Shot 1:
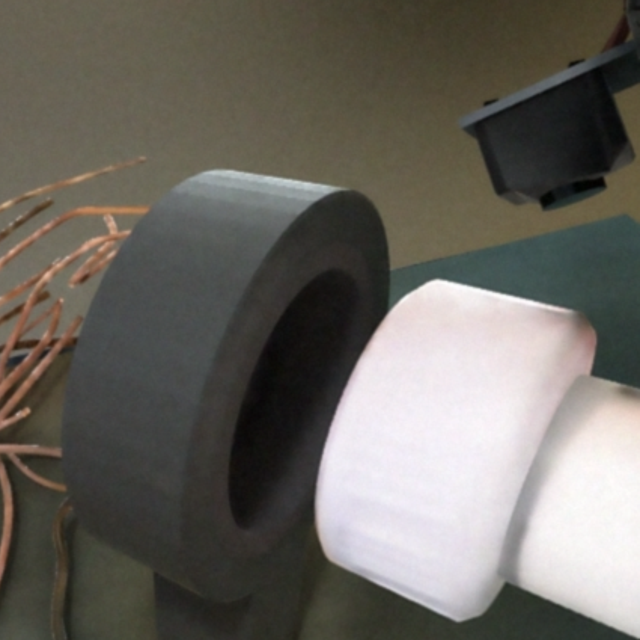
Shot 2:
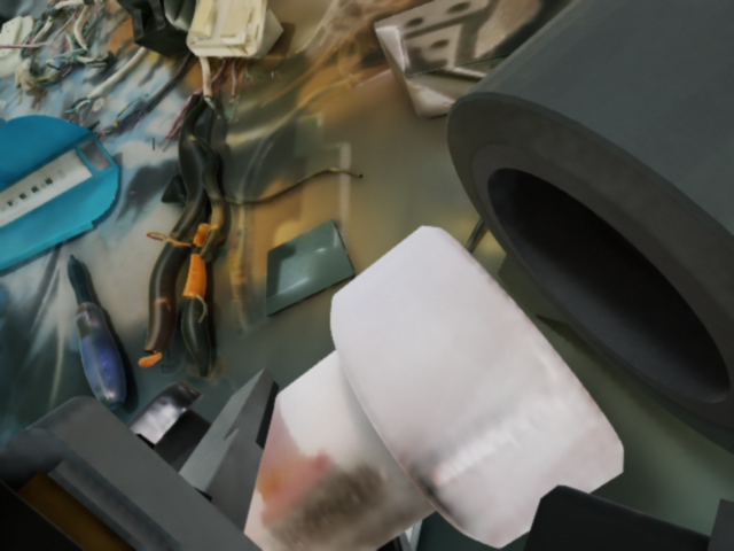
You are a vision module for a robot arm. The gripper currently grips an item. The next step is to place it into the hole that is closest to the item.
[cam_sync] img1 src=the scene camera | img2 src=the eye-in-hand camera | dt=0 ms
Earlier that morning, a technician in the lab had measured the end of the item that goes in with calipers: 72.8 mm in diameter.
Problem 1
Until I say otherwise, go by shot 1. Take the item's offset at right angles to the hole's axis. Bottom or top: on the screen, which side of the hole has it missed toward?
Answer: top
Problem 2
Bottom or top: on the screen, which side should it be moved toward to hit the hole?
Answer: bottom
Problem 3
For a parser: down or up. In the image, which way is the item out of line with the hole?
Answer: up
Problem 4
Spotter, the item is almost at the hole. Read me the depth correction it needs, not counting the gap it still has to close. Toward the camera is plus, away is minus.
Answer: -2.2 mm
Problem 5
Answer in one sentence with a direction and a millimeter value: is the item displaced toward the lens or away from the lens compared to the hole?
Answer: It is displaced 2.2 mm toward the lens.
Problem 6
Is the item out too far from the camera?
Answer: No
